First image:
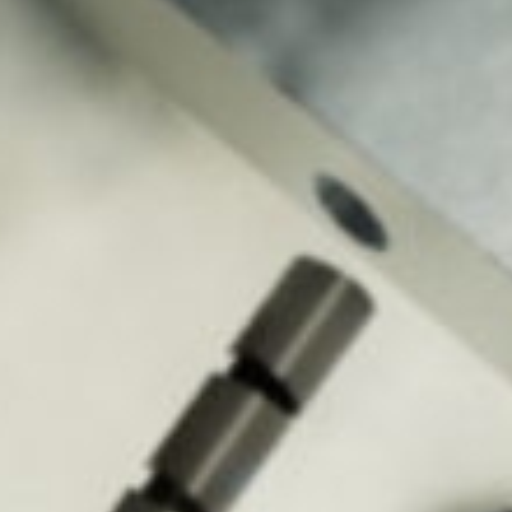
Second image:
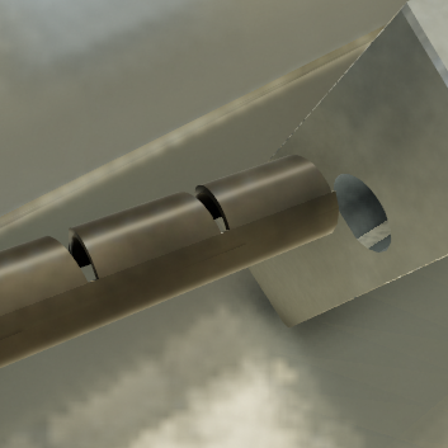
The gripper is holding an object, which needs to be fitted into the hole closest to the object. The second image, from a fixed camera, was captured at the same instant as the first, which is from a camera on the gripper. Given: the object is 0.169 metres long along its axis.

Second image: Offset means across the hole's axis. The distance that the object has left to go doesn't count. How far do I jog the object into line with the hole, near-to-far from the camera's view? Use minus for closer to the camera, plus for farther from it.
+5.4 mm
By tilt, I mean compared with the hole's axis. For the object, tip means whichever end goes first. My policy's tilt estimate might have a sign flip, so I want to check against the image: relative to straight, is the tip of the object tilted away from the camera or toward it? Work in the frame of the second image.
The tip is tilted away from the camera.
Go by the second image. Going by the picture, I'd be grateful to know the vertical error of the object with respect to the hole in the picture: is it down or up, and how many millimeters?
Up, 5.4 mm
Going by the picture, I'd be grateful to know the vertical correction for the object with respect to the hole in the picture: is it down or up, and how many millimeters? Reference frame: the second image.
Down, 5.4 mm
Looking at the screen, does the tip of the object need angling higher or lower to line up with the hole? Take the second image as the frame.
Higher
